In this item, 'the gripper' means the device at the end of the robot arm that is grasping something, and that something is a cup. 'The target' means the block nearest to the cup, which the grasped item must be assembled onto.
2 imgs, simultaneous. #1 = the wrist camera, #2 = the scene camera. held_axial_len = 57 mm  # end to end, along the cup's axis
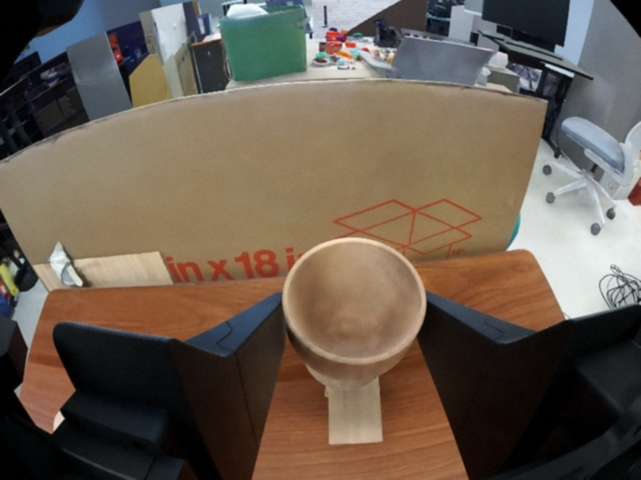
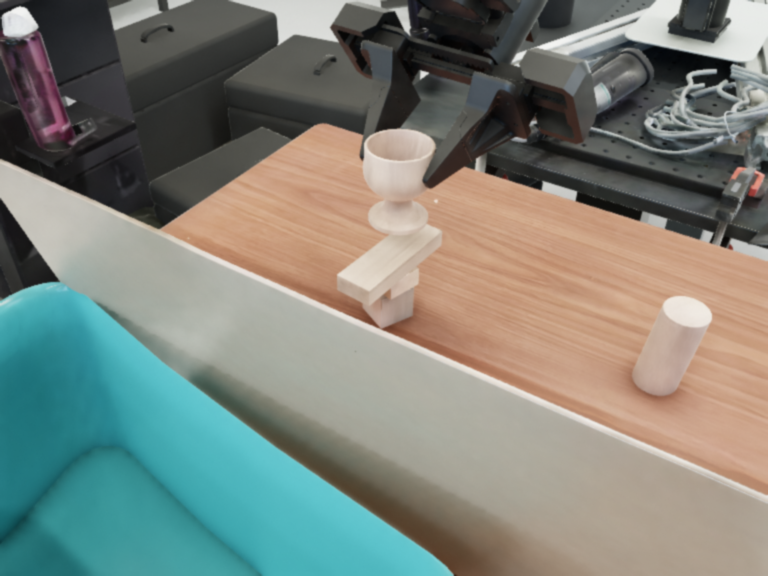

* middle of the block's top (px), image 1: [353, 367]
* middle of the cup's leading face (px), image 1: [345, 349]
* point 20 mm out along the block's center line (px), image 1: [355, 357]
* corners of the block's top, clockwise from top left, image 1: [326, 301], [372, 300], [383, 441], [328, 444]
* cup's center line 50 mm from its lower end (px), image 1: [353, 303]
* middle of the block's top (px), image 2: [391, 251]
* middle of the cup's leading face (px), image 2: [398, 219]
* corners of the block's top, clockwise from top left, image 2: [335, 274], [411, 216], [443, 230], [369, 291]
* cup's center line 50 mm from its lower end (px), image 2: [399, 154]
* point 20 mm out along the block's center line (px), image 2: [391, 229]
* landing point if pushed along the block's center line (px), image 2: [397, 255]
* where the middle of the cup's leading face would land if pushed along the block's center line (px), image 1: [342, 366]
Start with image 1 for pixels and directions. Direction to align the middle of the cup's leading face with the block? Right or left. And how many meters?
right, 0.0061 m
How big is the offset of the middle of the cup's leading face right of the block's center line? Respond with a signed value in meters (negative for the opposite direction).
-0.0061
